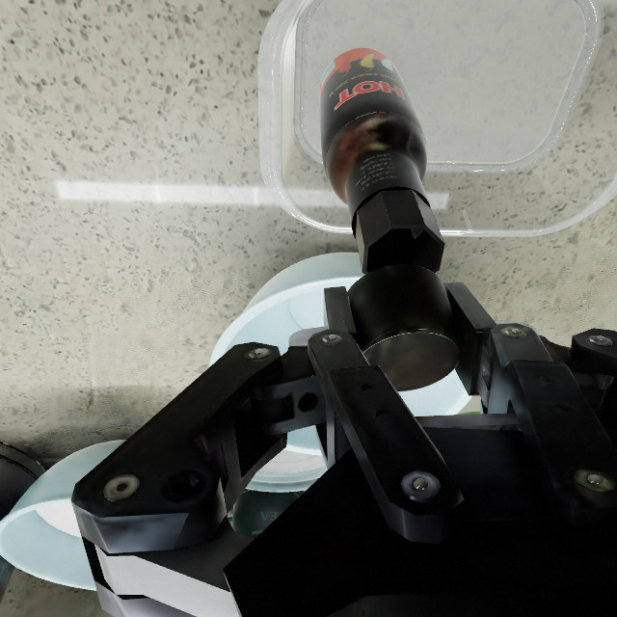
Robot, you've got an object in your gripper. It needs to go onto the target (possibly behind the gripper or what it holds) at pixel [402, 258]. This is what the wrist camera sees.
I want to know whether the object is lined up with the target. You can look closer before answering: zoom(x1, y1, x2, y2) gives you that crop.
zoom(280, 160, 510, 390)
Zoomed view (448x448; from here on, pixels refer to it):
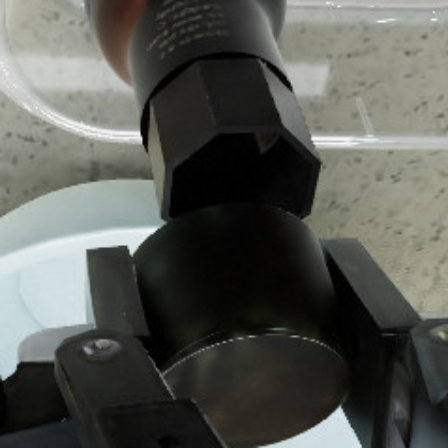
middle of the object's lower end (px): (221, 273)
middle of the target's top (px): (239, 191)
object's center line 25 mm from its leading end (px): (246, 392)
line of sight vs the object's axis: 49 degrees
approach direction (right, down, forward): [-0.04, -0.68, 0.73]
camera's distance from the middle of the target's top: 17.3 cm
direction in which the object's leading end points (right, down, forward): [-0.05, -0.75, 0.66]
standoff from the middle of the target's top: 12 mm
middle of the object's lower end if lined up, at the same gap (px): (251, 233)
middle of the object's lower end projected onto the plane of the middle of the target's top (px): (210, 230)
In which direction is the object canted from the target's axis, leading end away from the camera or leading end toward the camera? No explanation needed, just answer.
toward
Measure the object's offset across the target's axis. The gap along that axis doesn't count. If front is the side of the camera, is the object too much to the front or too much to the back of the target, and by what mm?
Too much to the back, 7 mm.
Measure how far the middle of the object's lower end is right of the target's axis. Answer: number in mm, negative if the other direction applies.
-7
